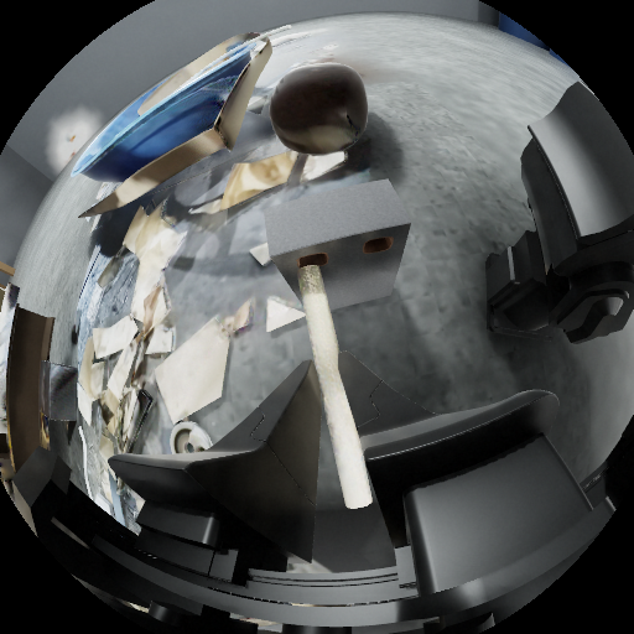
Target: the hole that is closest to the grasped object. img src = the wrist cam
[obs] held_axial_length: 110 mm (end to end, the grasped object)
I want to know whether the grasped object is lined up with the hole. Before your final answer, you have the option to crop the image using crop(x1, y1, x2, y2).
crop(240, 250, 380, 390)
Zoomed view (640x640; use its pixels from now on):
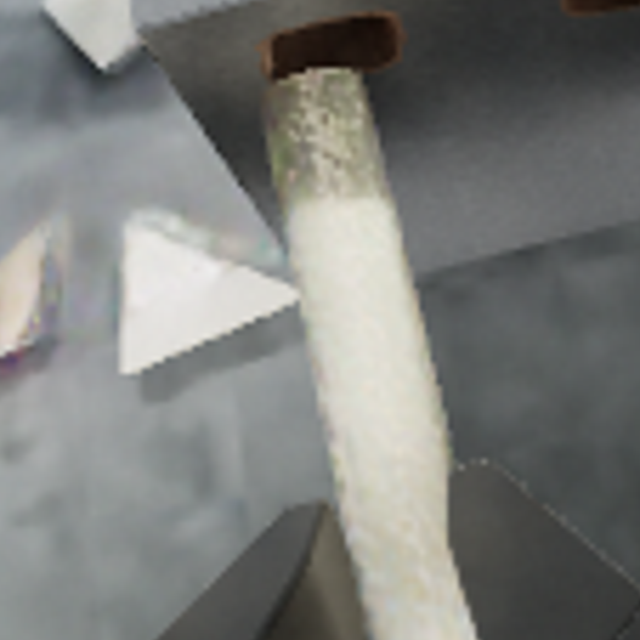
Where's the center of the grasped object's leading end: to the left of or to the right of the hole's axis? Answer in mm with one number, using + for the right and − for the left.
-3.1
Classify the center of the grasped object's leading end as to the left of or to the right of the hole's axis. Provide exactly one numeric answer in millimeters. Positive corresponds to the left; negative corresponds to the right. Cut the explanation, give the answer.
+3.1
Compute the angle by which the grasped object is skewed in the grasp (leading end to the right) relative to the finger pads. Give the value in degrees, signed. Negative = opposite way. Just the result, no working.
0
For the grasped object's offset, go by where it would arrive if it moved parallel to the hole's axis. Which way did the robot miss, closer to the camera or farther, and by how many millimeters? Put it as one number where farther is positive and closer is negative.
+4.1 mm
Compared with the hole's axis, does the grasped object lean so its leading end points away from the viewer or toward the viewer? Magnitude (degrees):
1° away
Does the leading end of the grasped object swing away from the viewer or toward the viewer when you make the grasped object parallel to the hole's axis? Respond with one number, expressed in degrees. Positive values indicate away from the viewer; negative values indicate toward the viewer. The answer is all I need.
-1
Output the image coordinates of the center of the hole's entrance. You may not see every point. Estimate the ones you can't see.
(332, 51)
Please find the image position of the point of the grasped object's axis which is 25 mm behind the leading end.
(358, 304)
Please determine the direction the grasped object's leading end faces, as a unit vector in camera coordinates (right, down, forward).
[-0.20, -0.92, 0.33]
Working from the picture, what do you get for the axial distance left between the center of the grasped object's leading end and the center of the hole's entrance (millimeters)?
1.4
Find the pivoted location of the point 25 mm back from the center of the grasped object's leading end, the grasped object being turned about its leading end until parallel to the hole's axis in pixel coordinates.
(358, 306)
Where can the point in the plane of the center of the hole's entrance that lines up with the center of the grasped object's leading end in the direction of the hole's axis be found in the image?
(308, 76)
